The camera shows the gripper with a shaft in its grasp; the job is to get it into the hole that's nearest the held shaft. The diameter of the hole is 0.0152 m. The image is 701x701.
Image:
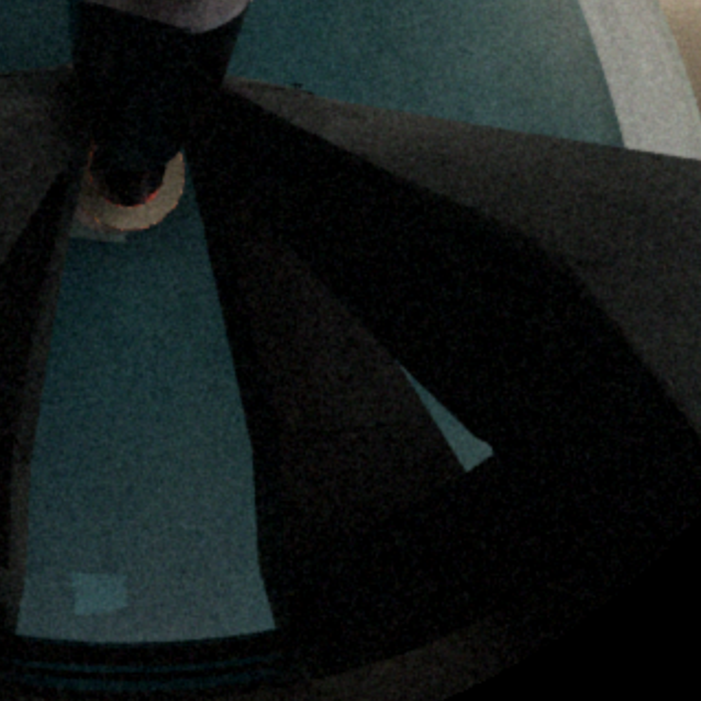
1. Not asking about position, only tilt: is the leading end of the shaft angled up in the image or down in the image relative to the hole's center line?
down
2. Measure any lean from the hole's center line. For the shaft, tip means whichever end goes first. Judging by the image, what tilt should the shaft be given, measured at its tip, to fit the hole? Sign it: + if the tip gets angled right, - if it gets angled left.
-13°
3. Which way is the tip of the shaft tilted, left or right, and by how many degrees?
Right, 13 degrees
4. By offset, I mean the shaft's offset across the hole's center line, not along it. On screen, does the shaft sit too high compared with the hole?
No
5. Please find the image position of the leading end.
(133, 174)
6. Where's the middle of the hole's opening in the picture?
(127, 169)
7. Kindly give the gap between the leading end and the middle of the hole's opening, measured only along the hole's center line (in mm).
4.5 mm
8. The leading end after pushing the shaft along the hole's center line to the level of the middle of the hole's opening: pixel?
(126, 179)
